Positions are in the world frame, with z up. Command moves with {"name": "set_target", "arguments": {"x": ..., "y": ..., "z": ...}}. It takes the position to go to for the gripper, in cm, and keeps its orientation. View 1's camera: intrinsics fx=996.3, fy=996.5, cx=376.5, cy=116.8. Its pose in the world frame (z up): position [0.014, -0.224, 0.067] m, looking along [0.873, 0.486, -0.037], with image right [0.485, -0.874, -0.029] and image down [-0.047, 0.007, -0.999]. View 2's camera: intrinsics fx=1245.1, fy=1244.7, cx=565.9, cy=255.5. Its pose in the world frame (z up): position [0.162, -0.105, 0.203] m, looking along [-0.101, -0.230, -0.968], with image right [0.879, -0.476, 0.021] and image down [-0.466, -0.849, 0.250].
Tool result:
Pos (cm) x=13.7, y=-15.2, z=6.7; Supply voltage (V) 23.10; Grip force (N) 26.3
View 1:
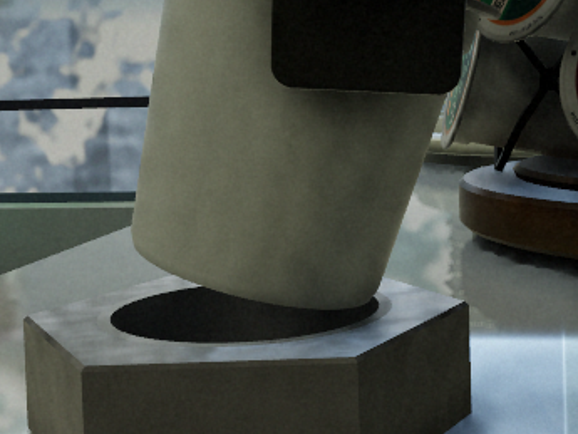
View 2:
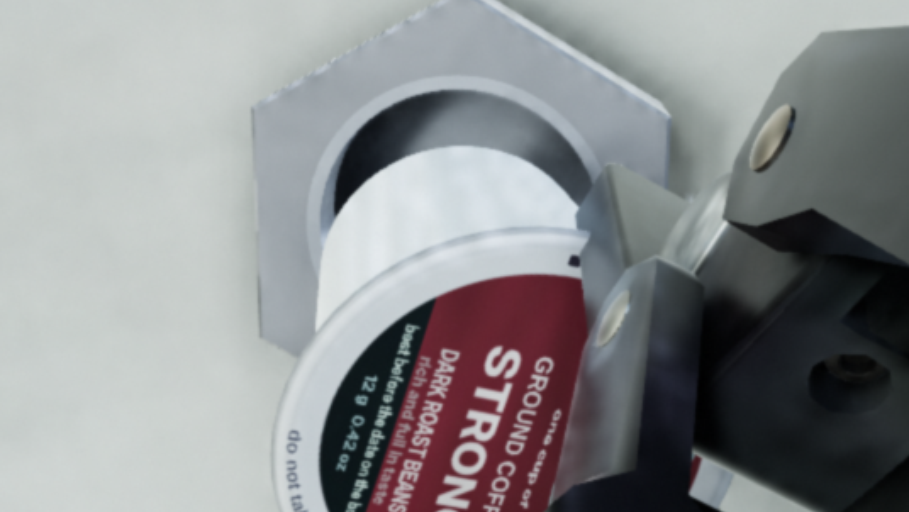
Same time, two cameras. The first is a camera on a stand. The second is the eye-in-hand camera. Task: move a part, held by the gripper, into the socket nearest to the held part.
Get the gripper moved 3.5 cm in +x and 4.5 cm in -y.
{"name": "set_target", "arguments": {"x": 17.2, "y": -19.7, "z": 6.7}}
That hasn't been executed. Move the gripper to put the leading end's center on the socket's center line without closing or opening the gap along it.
{"name": "set_target", "arguments": {"x": 13.9, "y": -14.9, "z": 6.7}}
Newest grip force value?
26.3 N
